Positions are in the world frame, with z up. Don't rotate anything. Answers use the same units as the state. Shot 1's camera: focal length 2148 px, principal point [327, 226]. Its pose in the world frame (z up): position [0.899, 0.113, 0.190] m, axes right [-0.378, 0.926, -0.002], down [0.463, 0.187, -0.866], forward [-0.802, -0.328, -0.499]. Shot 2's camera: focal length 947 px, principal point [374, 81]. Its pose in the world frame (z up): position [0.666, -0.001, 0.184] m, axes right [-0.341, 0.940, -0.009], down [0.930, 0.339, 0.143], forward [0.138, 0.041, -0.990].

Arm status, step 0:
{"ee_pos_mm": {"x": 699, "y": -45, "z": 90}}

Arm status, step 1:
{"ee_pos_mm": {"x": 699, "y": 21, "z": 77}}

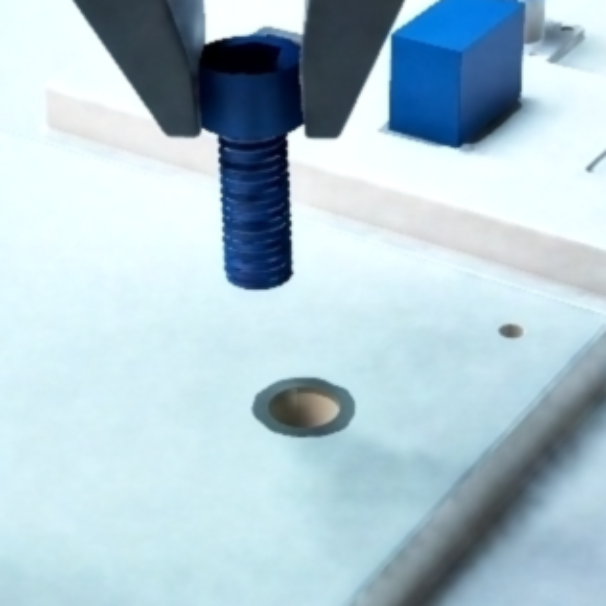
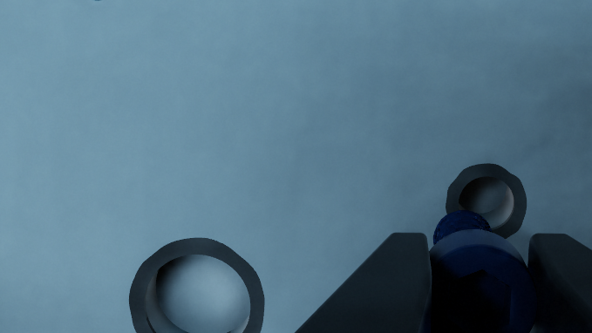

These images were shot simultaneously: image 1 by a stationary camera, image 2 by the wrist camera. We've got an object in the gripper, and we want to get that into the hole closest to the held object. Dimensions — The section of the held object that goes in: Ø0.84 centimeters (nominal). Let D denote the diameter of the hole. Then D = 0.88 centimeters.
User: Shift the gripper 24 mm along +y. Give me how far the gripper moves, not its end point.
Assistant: {"x": 0, "y": 24, "z": 0}

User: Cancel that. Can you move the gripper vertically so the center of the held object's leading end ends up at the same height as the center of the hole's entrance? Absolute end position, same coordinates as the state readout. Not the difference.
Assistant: {"x": 699, "y": 21, "z": 58}

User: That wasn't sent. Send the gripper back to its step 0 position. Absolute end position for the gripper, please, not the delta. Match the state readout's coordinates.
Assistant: {"x": 699, "y": -45, "z": 90}
